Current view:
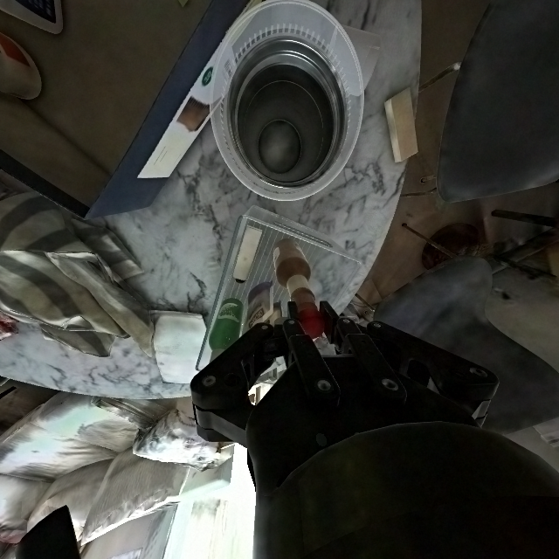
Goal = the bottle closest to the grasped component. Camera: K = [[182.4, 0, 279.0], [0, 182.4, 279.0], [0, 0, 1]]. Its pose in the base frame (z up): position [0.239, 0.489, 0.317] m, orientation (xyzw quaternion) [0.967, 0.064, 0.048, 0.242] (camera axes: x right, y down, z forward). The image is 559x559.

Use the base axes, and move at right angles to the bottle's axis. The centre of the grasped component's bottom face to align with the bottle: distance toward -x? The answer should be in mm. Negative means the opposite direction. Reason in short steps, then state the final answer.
Move to the right ≈ 0.4 mm, along [0.90, 0.43, 0.00]
Move away from the viewer ≈ 2.8 mm, along [0.43, -0.90, 0.00]
x: 0.4 × 0.9 + 2.8 × 0.43 = 1.6 mm
So: -1.6

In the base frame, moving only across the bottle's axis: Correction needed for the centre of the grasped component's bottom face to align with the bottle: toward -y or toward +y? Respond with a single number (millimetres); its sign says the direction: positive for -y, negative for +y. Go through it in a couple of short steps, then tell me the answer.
Move to the right ≈ 0.4 mm, along [0.90, 0.43, 0.00]
Move away from the viewer ≈ 2.8 mm, along [0.43, -0.90, 0.00]
y: 0.4 × 0.43 + 2.8 × -0.9 = -2.3 mm
So: 2.3

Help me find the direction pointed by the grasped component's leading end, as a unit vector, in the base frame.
[0.04, -0.02, -1.00]

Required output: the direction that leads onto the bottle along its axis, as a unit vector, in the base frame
[0.00, 0.00, -1.00]
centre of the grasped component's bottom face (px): (308, 319)
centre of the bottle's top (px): (306, 311)
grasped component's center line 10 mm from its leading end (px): (310, 327)
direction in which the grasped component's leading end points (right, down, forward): [-0.02, -0.45, 0.89]
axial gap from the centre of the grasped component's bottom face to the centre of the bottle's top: 14.5 mm
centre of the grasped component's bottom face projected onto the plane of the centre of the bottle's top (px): (305, 309)
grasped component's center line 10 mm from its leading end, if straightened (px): (310, 327)
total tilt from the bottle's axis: 3°
